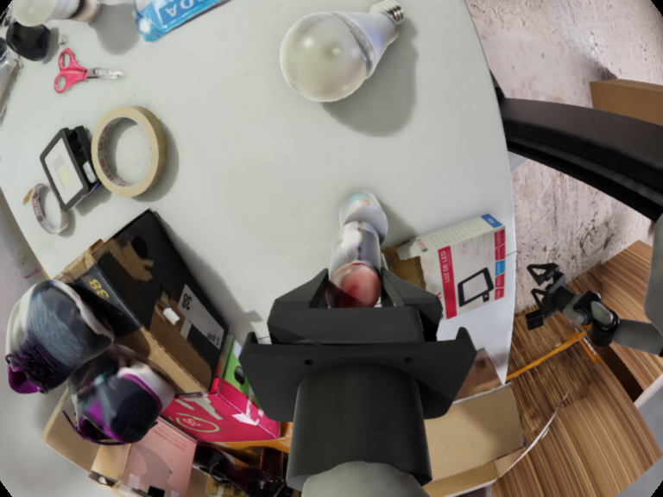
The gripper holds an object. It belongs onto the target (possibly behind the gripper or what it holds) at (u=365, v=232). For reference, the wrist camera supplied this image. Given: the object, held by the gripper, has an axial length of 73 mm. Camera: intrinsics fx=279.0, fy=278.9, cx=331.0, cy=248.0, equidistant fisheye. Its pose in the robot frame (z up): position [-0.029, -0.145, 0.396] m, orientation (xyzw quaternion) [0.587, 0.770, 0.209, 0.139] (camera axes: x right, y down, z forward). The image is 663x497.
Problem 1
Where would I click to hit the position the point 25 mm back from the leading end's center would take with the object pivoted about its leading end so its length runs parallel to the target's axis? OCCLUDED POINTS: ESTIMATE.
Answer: x=358, y=262

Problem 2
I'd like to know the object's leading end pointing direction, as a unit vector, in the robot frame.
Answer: [-0.01, 0.11, -0.99]

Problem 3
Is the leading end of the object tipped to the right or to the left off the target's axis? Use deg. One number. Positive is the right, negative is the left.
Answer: 5

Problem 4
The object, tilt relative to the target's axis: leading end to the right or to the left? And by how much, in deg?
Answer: Right, 5 degrees

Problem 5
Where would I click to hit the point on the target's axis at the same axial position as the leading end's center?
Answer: x=365, y=233

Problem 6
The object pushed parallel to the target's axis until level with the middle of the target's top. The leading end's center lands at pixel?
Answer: x=354, y=245

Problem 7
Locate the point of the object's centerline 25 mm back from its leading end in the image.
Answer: x=355, y=261

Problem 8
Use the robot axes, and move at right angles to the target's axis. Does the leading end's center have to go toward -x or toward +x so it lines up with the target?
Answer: -x

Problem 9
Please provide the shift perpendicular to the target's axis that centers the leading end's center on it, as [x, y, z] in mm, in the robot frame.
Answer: [-14.6, 4.6, 0.0]

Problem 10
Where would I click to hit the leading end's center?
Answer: x=355, y=247

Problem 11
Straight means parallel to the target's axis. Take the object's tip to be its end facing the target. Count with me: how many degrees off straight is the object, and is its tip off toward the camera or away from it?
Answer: 3 degrees, away from the camera.

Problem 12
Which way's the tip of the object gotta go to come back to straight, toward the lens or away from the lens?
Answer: Toward

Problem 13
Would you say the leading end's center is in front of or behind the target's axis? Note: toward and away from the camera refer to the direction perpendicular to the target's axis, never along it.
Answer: Behind

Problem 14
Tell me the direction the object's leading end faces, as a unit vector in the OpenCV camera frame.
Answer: [0.07, -0.46, 0.88]
